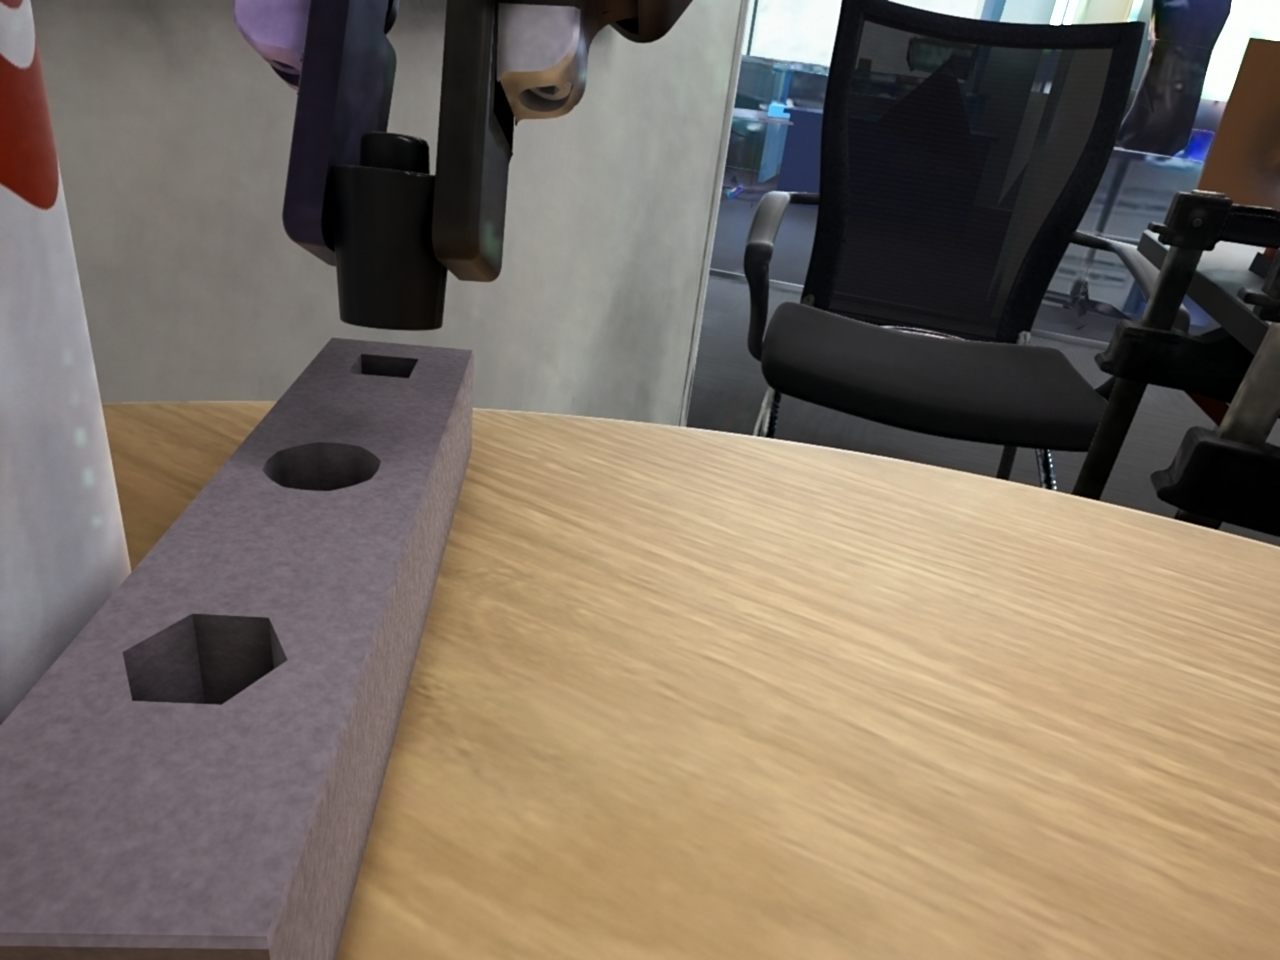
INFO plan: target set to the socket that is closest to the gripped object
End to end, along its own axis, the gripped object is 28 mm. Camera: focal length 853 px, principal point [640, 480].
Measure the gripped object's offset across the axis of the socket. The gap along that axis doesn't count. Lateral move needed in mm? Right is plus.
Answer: -11 mm

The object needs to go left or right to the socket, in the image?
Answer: Left

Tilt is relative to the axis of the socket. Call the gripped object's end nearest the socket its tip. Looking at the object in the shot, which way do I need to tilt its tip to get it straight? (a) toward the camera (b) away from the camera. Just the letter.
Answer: b

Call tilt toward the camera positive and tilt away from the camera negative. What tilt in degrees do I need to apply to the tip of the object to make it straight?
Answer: -10.6°

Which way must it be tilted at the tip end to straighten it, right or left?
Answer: right
